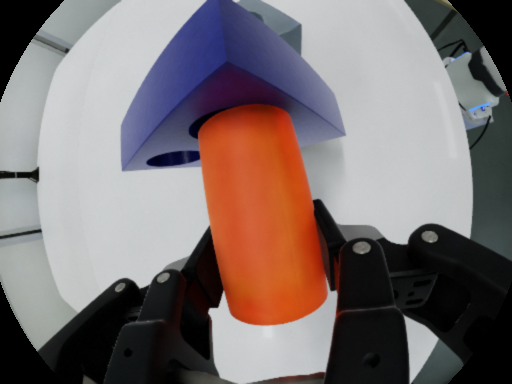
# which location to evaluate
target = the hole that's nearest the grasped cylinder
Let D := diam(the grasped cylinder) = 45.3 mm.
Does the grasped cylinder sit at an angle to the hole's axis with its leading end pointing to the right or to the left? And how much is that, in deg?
1° left
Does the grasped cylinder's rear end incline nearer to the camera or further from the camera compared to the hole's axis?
Nearer
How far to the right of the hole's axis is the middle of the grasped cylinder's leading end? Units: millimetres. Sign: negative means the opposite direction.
4
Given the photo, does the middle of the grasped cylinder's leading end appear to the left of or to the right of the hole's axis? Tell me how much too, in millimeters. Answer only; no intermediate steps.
4 mm right
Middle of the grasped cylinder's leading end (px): (245, 131)
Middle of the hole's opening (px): (235, 126)
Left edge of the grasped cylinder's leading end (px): (199, 140)
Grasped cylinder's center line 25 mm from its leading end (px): (255, 180)
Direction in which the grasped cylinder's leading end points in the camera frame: [-0.19, -0.97, 0.14]
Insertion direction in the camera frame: [-0.17, -0.99, -0.01]
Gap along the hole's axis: 4 mm
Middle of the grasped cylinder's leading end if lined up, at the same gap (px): (236, 134)
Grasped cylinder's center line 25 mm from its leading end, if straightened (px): (253, 182)
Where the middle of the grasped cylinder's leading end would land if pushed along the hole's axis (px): (244, 123)
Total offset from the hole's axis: 5 mm
